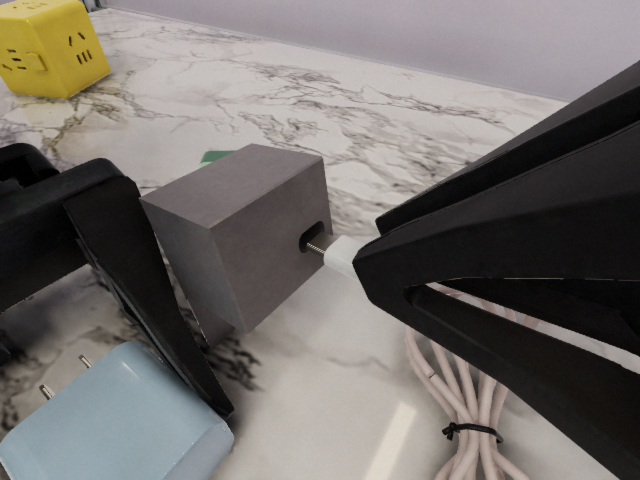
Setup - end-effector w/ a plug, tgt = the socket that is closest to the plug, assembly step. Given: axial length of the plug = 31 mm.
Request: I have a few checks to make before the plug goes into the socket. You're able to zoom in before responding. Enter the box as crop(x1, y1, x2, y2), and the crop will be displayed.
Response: crop(290, 170, 390, 270)
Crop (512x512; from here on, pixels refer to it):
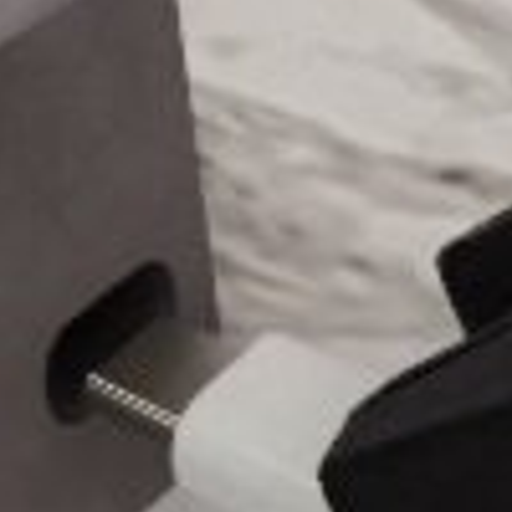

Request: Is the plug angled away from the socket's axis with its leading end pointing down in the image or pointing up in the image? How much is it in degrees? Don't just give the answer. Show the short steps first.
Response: Leading end at (126, 359)
10 mm back along its center line: (269, 425)
If it were straight, that would be at (267, 410)
The difference has a component of 13.0 px down in the image
At about 18.31 px/mm, that's 13.0 / 18.31 = 0.7 mm
Its tail end leans asin(0.7 / 10) = 4° that way, so its leading end points up in the image
So: Up, 4 deg

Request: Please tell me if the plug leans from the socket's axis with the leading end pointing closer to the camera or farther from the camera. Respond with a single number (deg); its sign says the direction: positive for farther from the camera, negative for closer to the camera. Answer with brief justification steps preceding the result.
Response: Leading end at (126, 359)
10 mm back along its center line: (269, 425)
If it were straight, that would be at (267, 410)
The difference has a component of 8.6 px farther from the camera
At about 9.31 px/mm, that's 8.6 / 9.31 = 0.9 mm
Its tail end leans asin(0.9 / 10) = 5° that way, so its leading end points closer to the camera
So: -5

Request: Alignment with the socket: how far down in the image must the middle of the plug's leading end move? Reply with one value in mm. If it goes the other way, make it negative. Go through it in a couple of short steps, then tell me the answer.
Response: Leading end at (126, 359), socket at (113, 343)
Gap along the axis ≈ 0.9 mm
Pushed straight in, it lands at (113, 355)
Its miss has a component of 11.4 px down in the image
Scale that way ≈ 17.31 px/mm
Offset = 11.4 / 17.31 = 0.7 mm
So: -0.7
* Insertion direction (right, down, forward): [-0.78, -0.28, 0.57]
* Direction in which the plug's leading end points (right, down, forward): [-0.79, -0.36, 0.49]
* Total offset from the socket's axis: 0.8 mm
